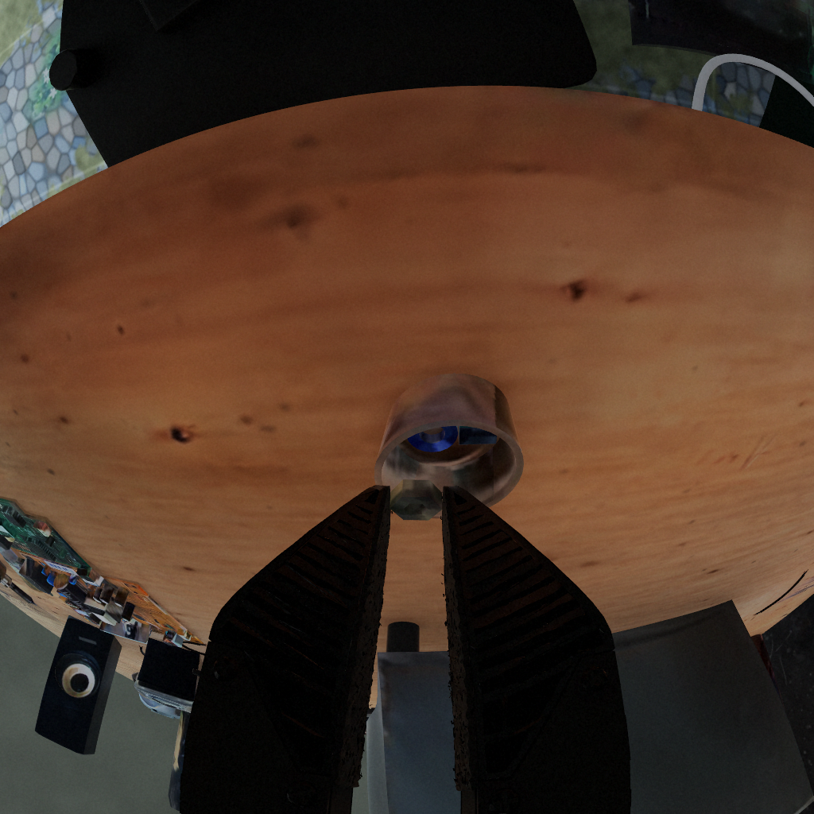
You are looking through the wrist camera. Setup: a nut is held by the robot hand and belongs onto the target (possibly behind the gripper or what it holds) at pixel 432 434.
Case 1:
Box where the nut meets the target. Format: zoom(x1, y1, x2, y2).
zoom(300, 290, 520, 510)
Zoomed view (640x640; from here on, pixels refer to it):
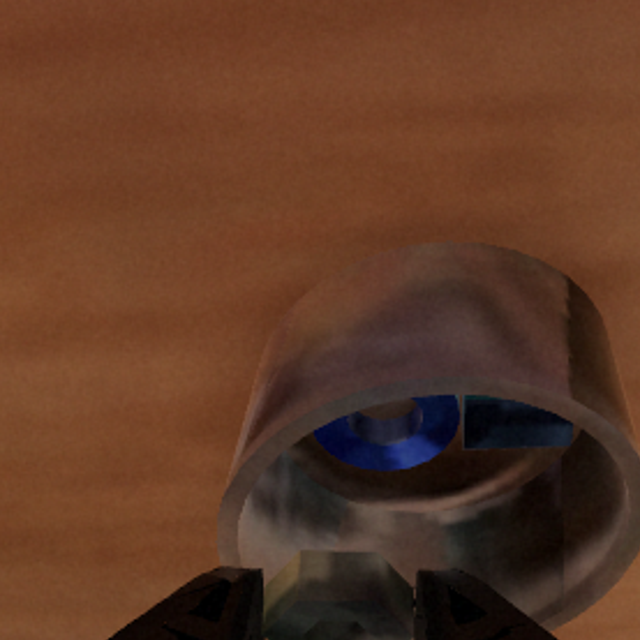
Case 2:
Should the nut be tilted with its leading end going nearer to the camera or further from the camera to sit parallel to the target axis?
further
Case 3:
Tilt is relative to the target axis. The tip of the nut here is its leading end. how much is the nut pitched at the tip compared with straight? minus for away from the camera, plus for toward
+5°
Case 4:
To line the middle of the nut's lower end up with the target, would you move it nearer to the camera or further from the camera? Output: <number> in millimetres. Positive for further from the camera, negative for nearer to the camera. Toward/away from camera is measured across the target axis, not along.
5
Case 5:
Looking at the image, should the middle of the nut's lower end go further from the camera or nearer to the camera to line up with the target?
further
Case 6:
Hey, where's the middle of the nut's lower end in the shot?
[339, 587]
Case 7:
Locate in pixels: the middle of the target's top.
[385, 419]
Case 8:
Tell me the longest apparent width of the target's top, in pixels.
149
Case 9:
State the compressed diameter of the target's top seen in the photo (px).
107
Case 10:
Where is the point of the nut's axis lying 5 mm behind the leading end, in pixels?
[337, 636]
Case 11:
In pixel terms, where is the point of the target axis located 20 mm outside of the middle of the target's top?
[390, 565]
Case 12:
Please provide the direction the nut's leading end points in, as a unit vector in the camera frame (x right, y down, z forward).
[0.04, -0.71, 0.71]
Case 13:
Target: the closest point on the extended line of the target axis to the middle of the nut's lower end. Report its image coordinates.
[392, 622]
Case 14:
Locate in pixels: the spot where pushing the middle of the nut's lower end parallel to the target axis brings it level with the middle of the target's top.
[339, 383]
